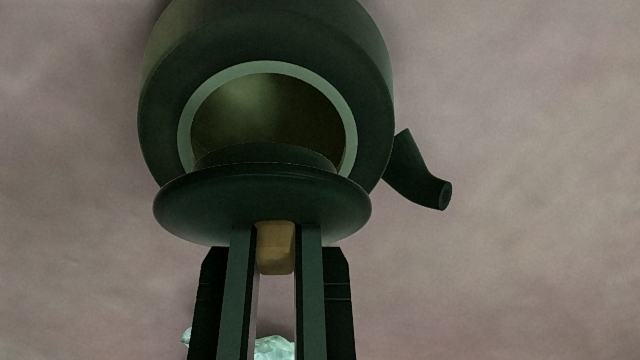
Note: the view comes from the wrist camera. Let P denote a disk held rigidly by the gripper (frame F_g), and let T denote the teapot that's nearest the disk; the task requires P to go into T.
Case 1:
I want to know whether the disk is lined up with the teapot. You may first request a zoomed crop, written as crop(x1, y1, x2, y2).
crop(110, 30, 440, 360)
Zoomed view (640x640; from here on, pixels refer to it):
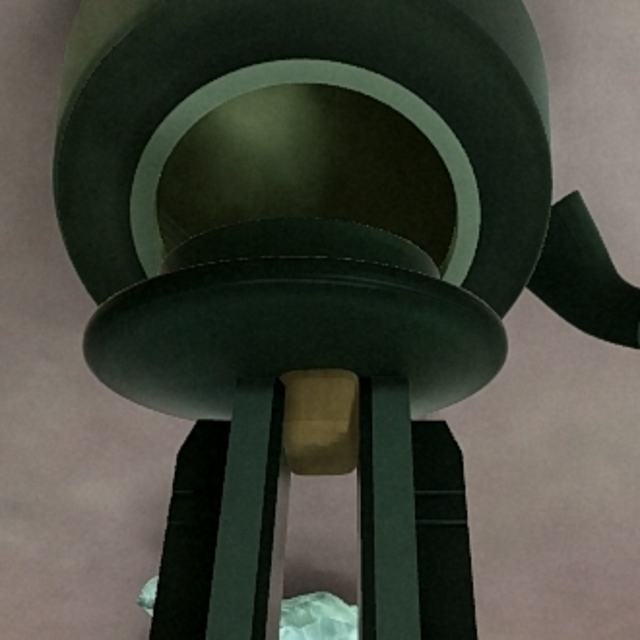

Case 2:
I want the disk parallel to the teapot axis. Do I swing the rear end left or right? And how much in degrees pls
1° left

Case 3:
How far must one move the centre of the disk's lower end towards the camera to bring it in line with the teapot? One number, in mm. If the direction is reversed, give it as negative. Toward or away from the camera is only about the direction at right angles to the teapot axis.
-0.6

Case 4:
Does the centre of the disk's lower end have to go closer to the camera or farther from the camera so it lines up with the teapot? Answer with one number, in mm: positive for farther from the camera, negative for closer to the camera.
+0.6

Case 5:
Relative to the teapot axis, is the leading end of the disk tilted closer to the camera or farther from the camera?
Closer

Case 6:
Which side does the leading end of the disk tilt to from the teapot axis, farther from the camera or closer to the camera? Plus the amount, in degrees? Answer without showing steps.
32° closer
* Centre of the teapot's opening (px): (307, 228)
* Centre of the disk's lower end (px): (300, 286)
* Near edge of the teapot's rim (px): (312, 82)
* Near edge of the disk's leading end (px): (304, 215)
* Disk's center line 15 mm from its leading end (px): (299, 380)
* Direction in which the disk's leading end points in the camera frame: [-0.04, -0.90, 0.43]
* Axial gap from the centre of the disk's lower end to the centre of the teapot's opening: 19.0 mm
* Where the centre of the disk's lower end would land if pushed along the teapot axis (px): (303, 225)
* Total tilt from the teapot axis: 32°
